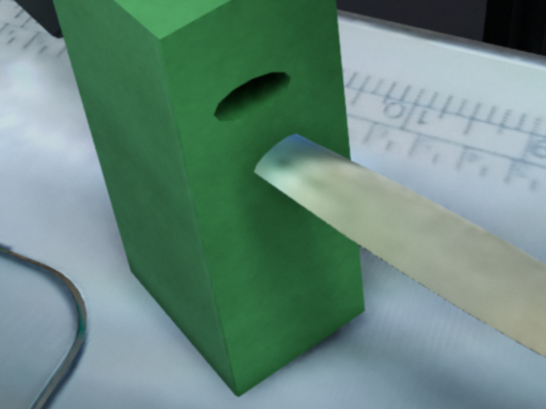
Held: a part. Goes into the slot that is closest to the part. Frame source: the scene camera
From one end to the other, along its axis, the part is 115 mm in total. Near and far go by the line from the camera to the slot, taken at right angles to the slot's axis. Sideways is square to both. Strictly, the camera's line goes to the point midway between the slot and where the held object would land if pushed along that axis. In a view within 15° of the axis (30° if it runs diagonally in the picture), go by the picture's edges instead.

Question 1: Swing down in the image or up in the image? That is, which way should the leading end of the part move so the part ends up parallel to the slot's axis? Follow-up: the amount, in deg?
Up, 10°

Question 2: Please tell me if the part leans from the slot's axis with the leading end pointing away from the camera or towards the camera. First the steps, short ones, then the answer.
If it were straight, the part would be seen about 54° from end-on
It's seen about 61° from end-on
Its rear end leans 61 - 54 = 7° away from the camera, so its leading end points towards the camera
Answer: Towards

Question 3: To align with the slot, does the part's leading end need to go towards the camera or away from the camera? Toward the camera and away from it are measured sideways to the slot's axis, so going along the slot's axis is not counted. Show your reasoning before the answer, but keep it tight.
Leading end at [276, 153], slot at [252, 96]
Gap along the axis ≈ 5.3 mm
Pushed straight in, it lands at [254, 134]
Its miss has a component of 26.1 px away from the camera
Scale that way ≈ 4.24 px/mm
Offset = 26.1 / 4.24 = 6.2 mm
Answer: Towards

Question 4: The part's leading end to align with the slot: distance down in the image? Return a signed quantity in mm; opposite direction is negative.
-4.0
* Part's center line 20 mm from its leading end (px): [391, 221]
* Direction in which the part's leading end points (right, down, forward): [-0.66, -0.37, 0.65]
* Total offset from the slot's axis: 7.4 mm
